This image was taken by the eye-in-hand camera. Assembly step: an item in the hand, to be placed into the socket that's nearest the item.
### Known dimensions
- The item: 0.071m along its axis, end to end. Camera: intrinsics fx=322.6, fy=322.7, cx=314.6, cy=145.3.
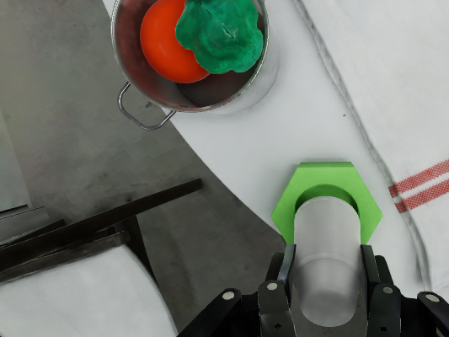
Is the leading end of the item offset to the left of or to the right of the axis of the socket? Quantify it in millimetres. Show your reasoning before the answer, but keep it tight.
Leading end at (327, 224), socket at (326, 215)
Gap along the axis ≈ 7.4 mm
Pushed straight in, it lands at (326, 221)
Its miss has a component of 0.3 px right
Scale that way ≈ 1.4 px/mm
Offset = 0.3 / 1.4 = 0.2 mm
Answer: 0.2 mm right
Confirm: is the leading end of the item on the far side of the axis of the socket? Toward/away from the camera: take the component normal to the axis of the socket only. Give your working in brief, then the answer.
Leading end at (327, 224), socket at (326, 215)
Gap along the axis ≈ 7.4 mm
Pushed straight in, it lands at (326, 221)
Its miss has a component of 5.2 px to the far side
Scale that way ≈ 1.38 px/mm
Offset = 5.2 / 1.38 = 3.8 mm
Answer: Yes
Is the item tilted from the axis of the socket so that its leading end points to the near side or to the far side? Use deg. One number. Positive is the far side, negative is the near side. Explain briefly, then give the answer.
If it were straight, the item would be seen about 18° from end-on
It's seen about 33° from end-on
Its rear end leans 33 - 18 = 15° to the far side, so its leading end points to the near side
Answer: -15
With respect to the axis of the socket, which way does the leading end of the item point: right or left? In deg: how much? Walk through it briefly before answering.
Leading end at (327, 224)
50 mm back along its center line: (327, 275)
If it were straight, that would be at (327, 253)
The difference has a component of 0.9 px left
At about 1.85 px/mm, that's 0.9 / 1.85 = 0.5 mm
Its rear end leans asin(0.5 / 50) = 1° that way, so its leading end points right
Answer: 1 degree right
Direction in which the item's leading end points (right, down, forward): [0.03, -0.32, 0.95]
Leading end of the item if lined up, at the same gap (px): (326, 219)
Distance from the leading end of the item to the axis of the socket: 3.7 mm
